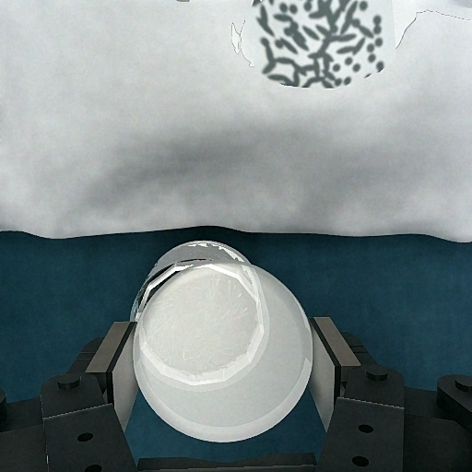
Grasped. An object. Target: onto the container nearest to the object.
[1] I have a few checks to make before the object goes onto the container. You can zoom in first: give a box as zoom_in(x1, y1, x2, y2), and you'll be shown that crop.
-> zoom_in(100, 212, 360, 472)
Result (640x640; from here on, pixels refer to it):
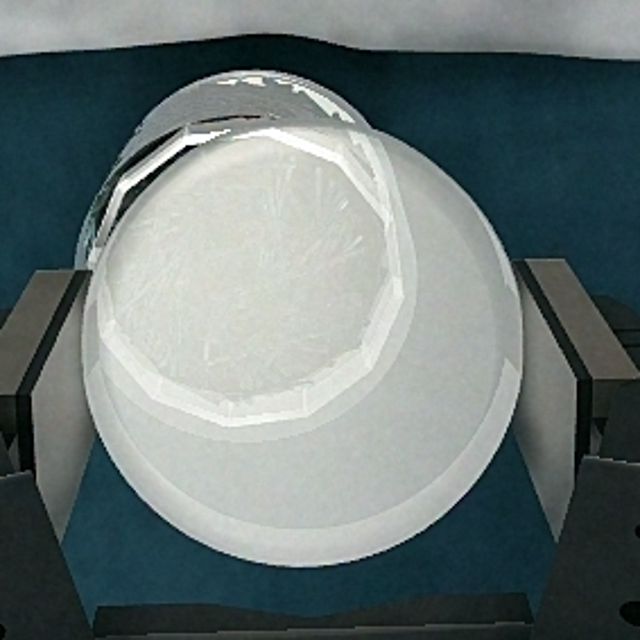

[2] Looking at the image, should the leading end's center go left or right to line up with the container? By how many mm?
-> Left, 8.3 mm

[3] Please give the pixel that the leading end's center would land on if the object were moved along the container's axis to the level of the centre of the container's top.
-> (303, 261)

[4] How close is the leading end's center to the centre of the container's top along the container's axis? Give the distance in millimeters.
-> 23.4 mm

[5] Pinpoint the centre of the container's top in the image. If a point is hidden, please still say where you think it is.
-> (246, 279)

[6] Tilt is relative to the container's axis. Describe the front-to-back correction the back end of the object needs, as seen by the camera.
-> Leaning away from the camera

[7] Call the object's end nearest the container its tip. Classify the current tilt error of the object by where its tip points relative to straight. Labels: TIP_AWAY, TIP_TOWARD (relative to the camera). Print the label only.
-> TIP_AWAY

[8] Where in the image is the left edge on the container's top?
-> (88, 271)

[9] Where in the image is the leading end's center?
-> (303, 323)

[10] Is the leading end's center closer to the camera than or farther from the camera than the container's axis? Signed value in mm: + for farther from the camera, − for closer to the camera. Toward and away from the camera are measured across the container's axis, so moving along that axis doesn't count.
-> -3.5

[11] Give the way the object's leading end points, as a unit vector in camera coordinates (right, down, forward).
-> [-0.03, -0.01, 1.00]

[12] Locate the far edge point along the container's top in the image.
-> (238, 426)

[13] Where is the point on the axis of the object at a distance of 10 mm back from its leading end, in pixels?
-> (304, 342)
